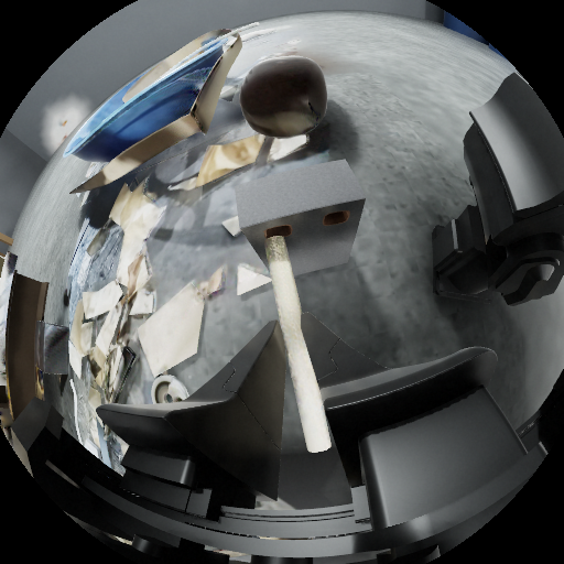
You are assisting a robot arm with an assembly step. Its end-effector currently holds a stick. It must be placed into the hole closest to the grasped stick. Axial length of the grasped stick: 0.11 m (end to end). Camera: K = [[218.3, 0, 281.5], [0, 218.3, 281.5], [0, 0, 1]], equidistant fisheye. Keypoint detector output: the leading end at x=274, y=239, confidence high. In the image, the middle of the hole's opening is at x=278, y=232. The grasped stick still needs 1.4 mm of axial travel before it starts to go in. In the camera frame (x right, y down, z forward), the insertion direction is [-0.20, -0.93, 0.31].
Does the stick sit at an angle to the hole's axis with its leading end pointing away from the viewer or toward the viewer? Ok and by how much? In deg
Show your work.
If it were straight, the stick would be seen about 61° from end-on
It's seen about 59° from end-on
Its back end leans 61 - 59 = 2° toward the viewer, so its leading end points away from the viewer
Final answer: 2° away

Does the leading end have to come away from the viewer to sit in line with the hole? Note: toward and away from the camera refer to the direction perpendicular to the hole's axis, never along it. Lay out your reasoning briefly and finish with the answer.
Leading end at x=274, y=239, hole at x=278, y=232
Gap along the axis ≈ 1.4 mm
Pushed straight in, it lands at x=273, y=237
Its miss has a component of 3.8 px away from the viewer
Scale that way ≈ 0.93 px/mm
Offset = 3.8 / 0.93 = 4.1 mm
Final answer: no
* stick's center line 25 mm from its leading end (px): x=283, y=281
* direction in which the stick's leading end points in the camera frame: [-0.20, -0.92, 0.33]
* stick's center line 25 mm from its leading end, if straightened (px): x=283, y=282
